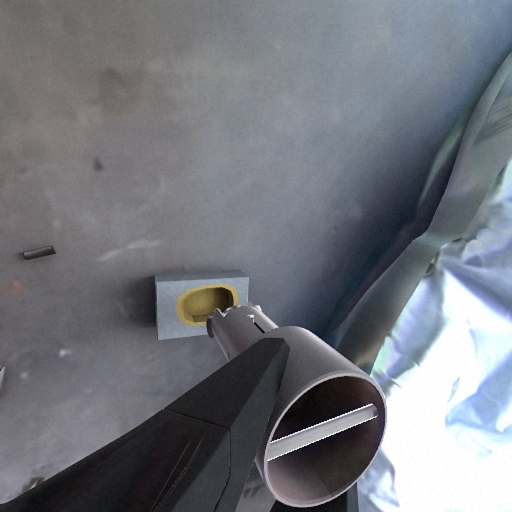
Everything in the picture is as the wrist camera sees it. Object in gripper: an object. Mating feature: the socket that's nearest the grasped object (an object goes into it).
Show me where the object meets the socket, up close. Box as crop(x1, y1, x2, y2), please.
crop(140, 260, 390, 510)
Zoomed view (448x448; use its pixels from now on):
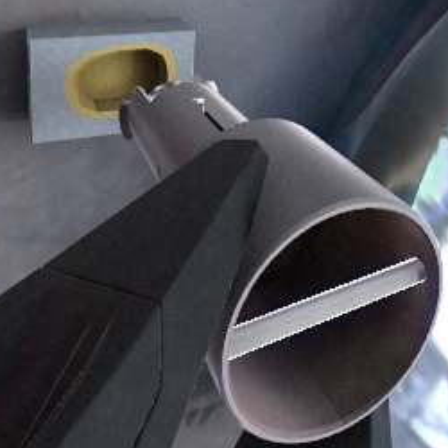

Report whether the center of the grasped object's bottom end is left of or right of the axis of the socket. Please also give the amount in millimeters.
9.7 mm right

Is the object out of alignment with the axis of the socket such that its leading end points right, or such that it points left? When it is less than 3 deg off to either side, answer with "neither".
neither

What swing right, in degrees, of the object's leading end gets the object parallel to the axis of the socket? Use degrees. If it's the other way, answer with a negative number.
1

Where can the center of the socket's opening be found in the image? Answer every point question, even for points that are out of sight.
[122, 80]

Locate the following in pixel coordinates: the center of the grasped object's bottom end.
[168, 107]

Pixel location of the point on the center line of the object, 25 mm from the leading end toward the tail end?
[194, 139]

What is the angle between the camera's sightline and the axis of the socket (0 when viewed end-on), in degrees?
23

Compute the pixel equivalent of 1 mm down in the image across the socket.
2.6

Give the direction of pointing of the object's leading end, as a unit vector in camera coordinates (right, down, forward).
[-0.36, -0.17, 0.92]

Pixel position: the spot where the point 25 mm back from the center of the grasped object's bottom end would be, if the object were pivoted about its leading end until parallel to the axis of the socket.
[192, 140]

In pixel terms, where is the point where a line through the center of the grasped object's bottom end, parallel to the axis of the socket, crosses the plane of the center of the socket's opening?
[148, 78]
